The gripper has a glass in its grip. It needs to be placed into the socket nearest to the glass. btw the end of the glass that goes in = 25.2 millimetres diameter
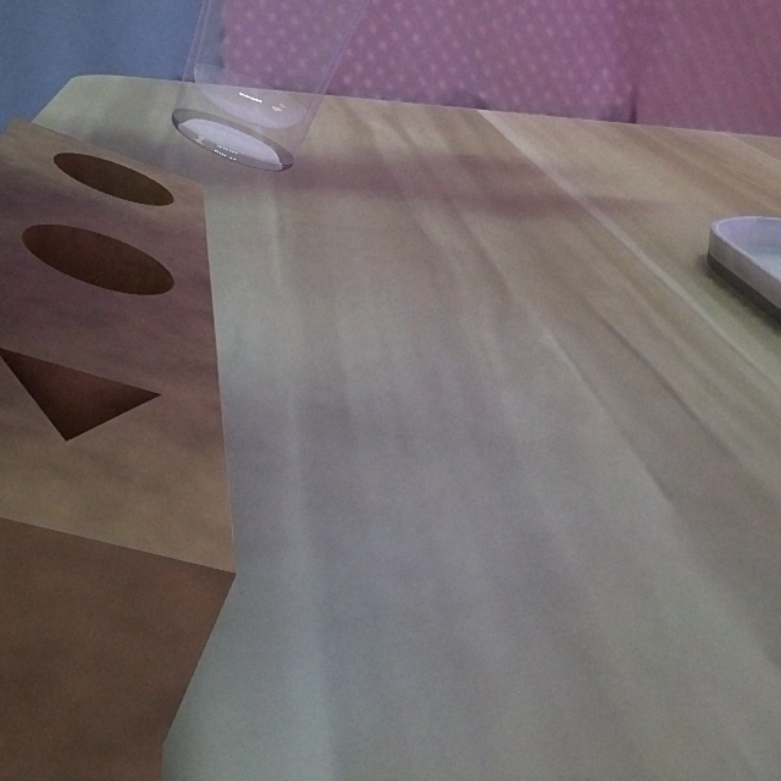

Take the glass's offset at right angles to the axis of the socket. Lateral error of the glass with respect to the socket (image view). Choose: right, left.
Right
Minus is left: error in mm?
15.7 mm
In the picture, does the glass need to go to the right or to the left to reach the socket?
It needs to go to the left.
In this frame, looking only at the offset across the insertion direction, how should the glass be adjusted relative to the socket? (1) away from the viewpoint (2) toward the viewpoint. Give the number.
2
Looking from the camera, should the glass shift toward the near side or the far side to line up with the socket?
Near side
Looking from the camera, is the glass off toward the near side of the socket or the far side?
Far side
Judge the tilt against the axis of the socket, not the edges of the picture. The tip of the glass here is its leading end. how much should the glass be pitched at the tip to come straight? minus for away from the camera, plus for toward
+1.5°
